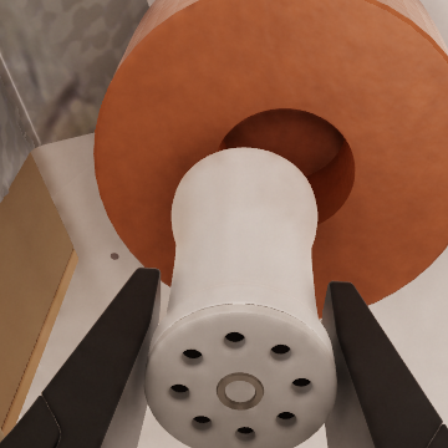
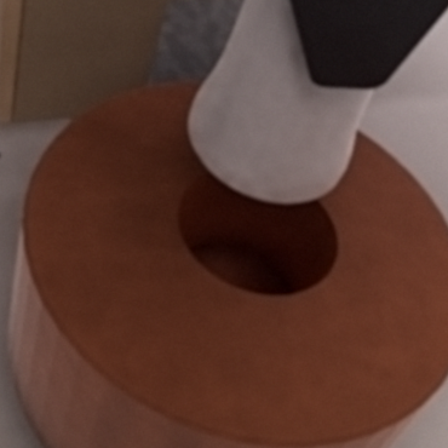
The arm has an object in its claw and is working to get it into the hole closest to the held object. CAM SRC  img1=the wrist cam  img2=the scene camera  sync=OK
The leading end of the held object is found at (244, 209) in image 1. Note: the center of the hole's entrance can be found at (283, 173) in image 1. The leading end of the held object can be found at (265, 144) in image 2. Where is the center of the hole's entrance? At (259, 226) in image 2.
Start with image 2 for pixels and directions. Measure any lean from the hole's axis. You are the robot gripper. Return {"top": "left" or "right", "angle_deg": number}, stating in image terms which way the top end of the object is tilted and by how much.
{"top": "right", "angle_deg": 2}

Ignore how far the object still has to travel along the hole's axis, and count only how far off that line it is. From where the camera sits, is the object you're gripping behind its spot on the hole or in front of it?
Behind

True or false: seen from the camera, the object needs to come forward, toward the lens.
True

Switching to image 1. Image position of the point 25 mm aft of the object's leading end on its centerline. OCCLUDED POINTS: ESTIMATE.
(242, 276)

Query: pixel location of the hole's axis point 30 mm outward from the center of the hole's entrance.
(283, 248)

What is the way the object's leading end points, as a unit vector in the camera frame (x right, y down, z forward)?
[0.03, -0.47, 0.88]

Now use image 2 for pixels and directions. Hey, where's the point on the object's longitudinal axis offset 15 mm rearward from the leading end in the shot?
(291, 85)

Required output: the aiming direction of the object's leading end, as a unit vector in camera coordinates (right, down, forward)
[-0.32, 0.70, 0.64]

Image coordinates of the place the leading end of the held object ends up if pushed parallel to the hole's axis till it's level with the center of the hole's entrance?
(246, 193)

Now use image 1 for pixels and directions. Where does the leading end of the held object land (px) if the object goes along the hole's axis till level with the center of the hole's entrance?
(246, 177)
